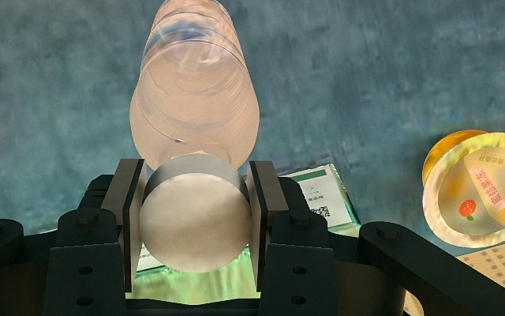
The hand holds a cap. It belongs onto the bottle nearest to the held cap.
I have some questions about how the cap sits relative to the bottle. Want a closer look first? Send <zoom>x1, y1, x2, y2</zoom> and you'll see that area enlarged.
<zoom>90, 20, 330, 260</zoom>
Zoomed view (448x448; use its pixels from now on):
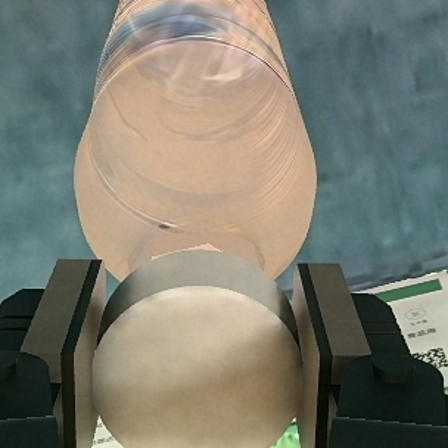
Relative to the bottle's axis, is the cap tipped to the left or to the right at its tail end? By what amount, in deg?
1° left
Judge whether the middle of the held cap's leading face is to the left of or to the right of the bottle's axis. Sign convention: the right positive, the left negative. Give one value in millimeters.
0.1
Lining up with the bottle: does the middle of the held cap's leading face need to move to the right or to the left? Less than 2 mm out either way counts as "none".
none
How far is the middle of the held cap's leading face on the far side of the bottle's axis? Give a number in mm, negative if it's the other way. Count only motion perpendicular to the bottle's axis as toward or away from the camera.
-5.4
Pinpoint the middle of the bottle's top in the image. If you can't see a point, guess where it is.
[197, 309]
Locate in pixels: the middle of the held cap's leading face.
[199, 340]
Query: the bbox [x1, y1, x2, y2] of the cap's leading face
[99, 250, 297, 425]
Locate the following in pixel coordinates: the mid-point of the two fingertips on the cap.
[199, 335]
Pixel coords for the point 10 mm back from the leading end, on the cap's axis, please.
[198, 372]
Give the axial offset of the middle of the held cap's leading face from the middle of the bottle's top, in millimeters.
20.9
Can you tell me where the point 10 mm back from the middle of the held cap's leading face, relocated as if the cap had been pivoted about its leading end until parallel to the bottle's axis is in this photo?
[199, 374]
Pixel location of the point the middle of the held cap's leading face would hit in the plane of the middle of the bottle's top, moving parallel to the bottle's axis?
[198, 281]
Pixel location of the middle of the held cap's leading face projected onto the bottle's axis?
[198, 371]
